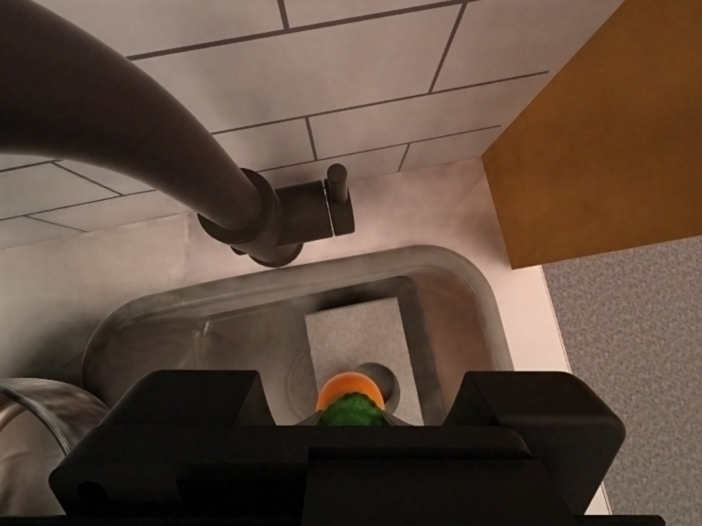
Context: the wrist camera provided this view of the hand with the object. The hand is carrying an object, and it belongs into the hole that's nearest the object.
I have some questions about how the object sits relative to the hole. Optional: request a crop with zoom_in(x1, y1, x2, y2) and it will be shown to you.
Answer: zoom_in(270, 320, 440, 490)
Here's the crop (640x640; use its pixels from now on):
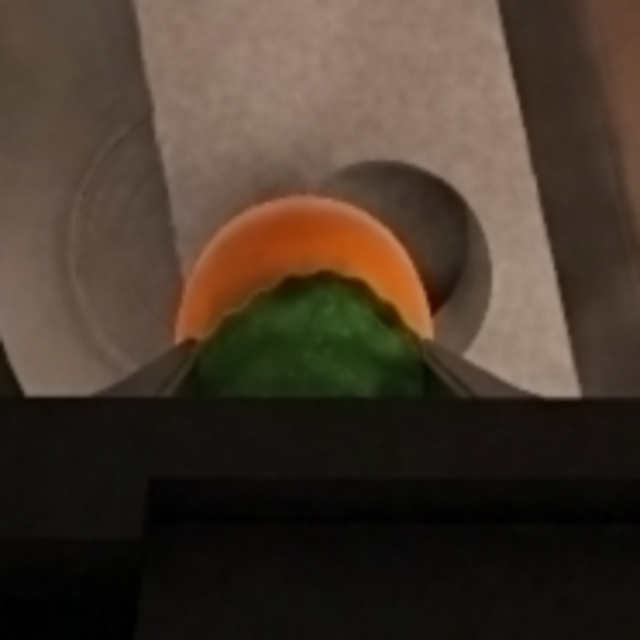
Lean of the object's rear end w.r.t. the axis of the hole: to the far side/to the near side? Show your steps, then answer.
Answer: Leading end at (304, 317)
30 mm back along its center line: (304, 384)
If it were straight, that would be at (306, 398)
The difference has a component of 13.8 px to the near side
At about 8.22 px/mm, that's 13.8 / 8.22 = 1.7 mm
Its rear end leans asin(1.7 / 30) = 3° that way, so its leading end points to the far side
Answer: near side
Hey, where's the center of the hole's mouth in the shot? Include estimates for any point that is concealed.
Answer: (381, 274)
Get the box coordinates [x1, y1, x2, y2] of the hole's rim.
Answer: [270, 160, 491, 391]
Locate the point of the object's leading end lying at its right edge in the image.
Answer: (423, 299)
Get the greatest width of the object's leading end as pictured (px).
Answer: 253 px
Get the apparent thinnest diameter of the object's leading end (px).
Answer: 237 px
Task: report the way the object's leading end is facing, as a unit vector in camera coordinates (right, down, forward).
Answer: [0.00, 0.18, 0.98]
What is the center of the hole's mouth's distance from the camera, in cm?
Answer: 21.1 cm
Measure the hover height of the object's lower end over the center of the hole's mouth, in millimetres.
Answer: 19.7 mm
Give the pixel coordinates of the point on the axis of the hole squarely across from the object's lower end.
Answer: (391, 314)
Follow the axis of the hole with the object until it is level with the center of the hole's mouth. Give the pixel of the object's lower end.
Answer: (303, 278)
